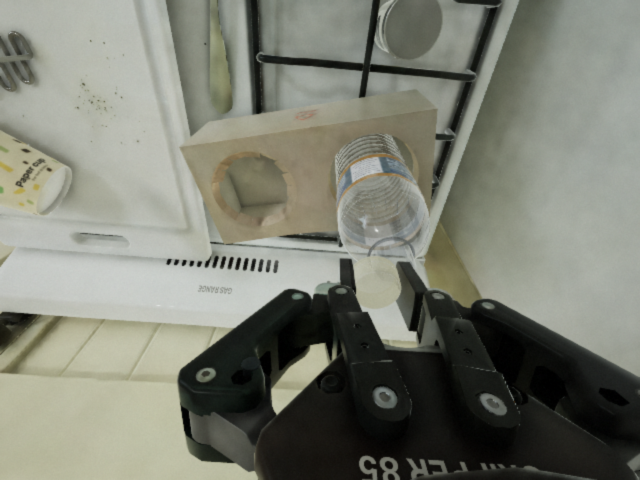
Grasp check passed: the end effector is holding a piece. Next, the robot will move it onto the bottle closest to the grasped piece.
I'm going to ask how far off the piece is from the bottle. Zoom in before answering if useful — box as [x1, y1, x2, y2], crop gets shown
[290, 210, 450, 370]
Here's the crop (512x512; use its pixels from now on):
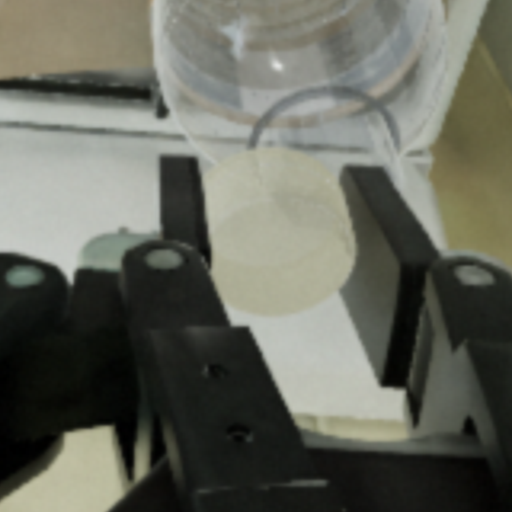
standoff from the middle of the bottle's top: 3.7 mm
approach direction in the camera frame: [0.04, -0.59, 0.80]
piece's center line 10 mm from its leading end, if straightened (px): (273, 253)
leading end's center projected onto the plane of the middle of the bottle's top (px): (264, 198)
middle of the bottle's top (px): (333, 188)
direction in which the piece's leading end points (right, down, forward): [0.04, -0.49, 0.87]
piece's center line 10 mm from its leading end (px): (273, 247)
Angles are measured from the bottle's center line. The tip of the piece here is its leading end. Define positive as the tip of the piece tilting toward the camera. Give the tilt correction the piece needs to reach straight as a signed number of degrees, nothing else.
7
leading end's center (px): (266, 212)
